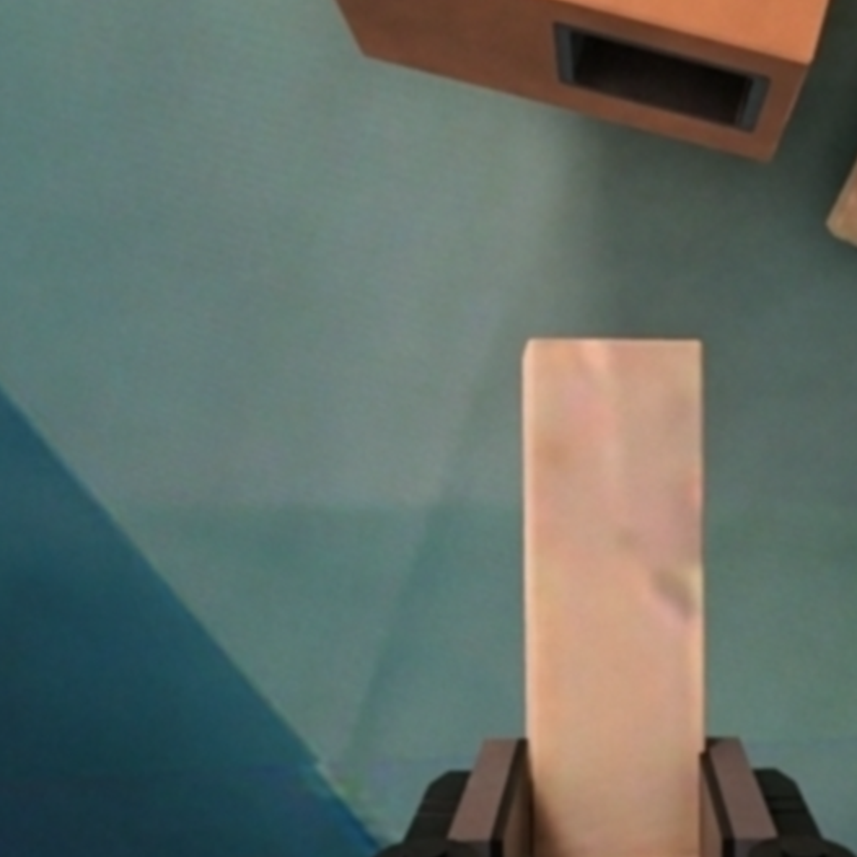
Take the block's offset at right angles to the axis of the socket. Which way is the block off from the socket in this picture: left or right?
right
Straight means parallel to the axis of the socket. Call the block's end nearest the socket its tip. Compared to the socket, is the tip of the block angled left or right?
Left.
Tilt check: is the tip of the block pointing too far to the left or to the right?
left
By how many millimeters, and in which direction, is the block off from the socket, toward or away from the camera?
3.3 mm away from the camera
